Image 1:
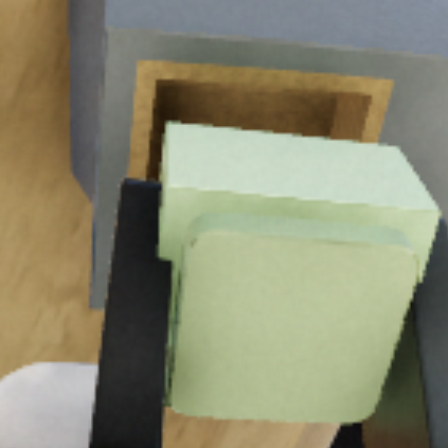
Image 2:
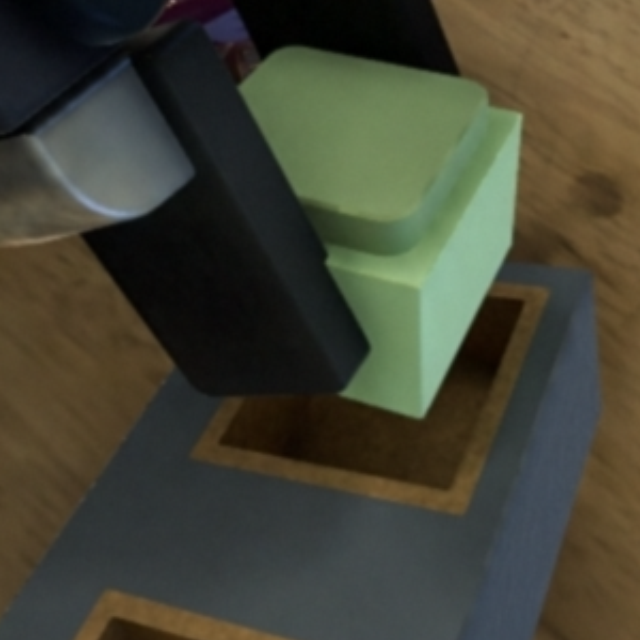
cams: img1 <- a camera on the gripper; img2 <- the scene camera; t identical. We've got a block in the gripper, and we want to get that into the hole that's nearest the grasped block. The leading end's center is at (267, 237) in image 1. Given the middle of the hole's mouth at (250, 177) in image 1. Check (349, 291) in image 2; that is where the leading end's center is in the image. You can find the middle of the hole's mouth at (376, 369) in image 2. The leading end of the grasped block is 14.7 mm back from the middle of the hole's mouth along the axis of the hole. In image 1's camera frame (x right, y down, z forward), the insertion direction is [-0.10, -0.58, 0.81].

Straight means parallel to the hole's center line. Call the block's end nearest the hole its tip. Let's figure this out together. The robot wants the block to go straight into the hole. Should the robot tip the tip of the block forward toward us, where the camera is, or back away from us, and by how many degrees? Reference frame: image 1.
Forward toward us, 10 degrees.

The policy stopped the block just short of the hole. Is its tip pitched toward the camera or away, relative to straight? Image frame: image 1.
Its tip is pitched away from the camera.

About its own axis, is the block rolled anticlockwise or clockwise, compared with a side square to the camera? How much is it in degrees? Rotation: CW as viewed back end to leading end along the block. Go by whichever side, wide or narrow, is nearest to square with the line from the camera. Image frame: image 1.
Clockwise, 21°
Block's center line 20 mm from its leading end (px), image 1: (285, 319)
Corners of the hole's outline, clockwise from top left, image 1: (156, 78), (372, 94), (328, 259), (138, 253)
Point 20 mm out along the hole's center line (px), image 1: (271, 261)
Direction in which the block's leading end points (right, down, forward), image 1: [-0.06, -0.43, 0.90]
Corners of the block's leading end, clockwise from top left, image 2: (292, 190), (512, 243), (422, 421), (167, 345)
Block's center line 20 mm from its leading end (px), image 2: (337, 152)
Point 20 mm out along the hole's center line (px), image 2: (339, 257)
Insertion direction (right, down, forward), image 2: [0.18, 0.68, 0.71]
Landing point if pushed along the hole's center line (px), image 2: (375, 371)
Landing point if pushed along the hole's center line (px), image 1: (252, 177)
